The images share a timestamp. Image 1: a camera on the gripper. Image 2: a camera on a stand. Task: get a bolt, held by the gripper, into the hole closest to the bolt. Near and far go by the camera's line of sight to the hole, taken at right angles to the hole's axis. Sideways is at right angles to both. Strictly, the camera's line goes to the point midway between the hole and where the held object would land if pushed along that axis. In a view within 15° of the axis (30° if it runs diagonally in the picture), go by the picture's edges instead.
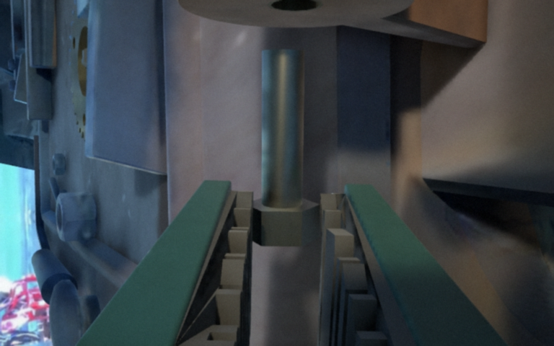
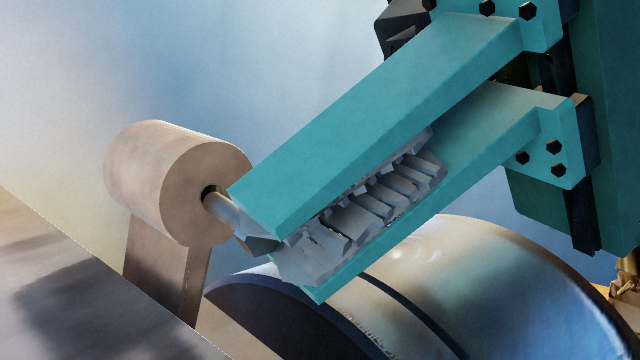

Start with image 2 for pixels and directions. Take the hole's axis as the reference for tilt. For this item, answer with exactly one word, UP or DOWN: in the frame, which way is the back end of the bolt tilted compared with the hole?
DOWN
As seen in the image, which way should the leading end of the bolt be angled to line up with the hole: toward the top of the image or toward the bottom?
bottom
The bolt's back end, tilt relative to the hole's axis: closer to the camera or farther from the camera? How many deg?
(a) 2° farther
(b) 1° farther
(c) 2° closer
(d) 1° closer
c
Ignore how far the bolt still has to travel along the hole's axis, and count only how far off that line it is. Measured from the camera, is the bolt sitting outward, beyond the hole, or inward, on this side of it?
Inward
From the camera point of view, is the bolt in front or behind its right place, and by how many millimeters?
In front, 2.4 mm
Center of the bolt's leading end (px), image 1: x=283, y=50
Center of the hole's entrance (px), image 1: x=295, y=5
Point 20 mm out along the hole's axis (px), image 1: x=294, y=152
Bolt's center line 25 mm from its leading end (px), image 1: x=281, y=223
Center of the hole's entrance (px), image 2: x=210, y=195
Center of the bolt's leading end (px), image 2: x=212, y=202
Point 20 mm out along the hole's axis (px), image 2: x=250, y=214
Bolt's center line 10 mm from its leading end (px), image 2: x=230, y=213
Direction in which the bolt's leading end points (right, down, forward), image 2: [-0.60, -0.27, 0.75]
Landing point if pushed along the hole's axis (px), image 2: x=202, y=196
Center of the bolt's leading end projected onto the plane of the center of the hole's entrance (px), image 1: x=283, y=9
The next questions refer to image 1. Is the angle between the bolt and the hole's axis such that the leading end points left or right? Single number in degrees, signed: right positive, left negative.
0
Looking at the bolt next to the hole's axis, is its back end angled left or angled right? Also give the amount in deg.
0°
